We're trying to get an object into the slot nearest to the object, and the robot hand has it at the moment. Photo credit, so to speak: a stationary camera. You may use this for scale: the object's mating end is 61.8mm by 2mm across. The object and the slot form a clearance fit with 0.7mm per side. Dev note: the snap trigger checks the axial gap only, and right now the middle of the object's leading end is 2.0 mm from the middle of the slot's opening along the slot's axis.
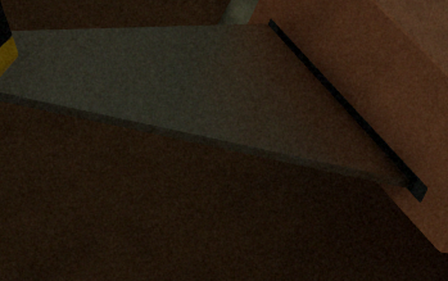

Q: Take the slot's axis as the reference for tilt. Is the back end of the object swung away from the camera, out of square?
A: No

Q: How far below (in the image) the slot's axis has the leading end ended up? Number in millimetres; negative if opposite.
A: -1

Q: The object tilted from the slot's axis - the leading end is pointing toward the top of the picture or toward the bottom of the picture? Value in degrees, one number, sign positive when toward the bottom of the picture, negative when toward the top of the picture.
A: -2.5

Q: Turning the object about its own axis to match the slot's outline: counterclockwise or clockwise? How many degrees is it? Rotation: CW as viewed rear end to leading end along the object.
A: counterclockwise, 2.3°

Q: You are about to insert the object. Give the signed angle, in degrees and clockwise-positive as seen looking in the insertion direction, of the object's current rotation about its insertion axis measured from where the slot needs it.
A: +2.3°

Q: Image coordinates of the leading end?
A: [335, 103]

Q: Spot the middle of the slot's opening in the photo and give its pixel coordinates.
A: [342, 106]

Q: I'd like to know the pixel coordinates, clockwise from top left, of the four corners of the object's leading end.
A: [268, 23], [411, 180], [407, 188], [264, 30]

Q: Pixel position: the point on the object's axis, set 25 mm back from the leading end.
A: [251, 94]

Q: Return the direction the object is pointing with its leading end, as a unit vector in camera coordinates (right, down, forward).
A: [0.75, 0.05, 0.66]

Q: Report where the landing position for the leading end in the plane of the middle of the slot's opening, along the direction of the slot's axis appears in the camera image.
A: [342, 104]

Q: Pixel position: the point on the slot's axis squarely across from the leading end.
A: [335, 105]
